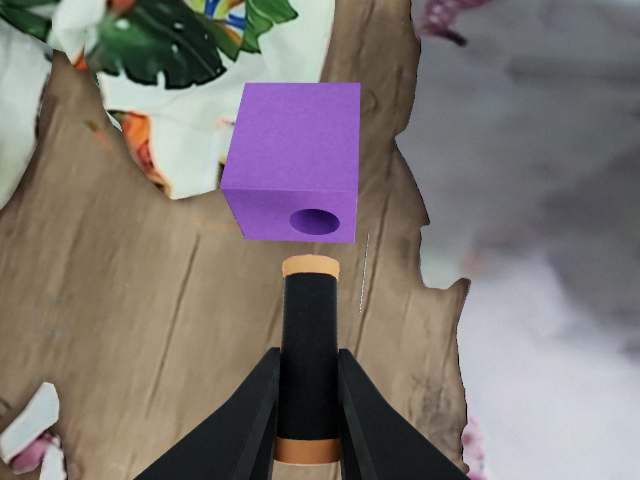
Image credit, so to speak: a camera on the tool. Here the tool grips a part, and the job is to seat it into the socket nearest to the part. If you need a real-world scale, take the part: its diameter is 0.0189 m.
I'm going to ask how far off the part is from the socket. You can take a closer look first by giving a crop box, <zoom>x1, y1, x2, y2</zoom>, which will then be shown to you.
<zoom>80, 100, 460, 480</zoom>
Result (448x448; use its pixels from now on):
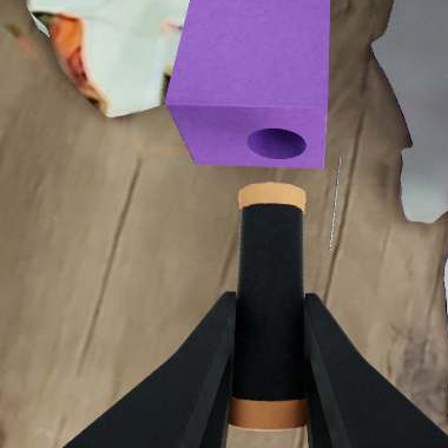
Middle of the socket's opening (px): [276, 144]
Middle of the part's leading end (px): [272, 192]
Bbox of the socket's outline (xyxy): [246, 128, 306, 159]
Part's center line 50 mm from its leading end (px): [268, 390]
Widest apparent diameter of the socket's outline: 60 px
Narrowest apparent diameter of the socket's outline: 31 px
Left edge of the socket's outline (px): [246, 142]
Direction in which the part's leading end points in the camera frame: [0.01, -0.93, 0.38]
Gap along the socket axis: 21.8 mm
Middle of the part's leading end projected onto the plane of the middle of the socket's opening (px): [278, 128]
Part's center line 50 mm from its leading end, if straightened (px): [254, 390]

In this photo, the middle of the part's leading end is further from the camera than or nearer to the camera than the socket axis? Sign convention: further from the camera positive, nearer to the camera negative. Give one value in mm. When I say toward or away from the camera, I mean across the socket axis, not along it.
-9.8

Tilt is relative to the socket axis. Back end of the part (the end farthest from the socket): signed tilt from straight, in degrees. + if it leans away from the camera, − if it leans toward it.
6°

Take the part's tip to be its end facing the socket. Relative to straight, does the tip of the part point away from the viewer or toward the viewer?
toward

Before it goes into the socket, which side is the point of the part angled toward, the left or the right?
It's angled toward the left.

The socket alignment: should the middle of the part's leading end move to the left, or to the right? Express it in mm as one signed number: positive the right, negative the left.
0.0

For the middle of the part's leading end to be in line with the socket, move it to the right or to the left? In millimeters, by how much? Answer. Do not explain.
0.0 mm
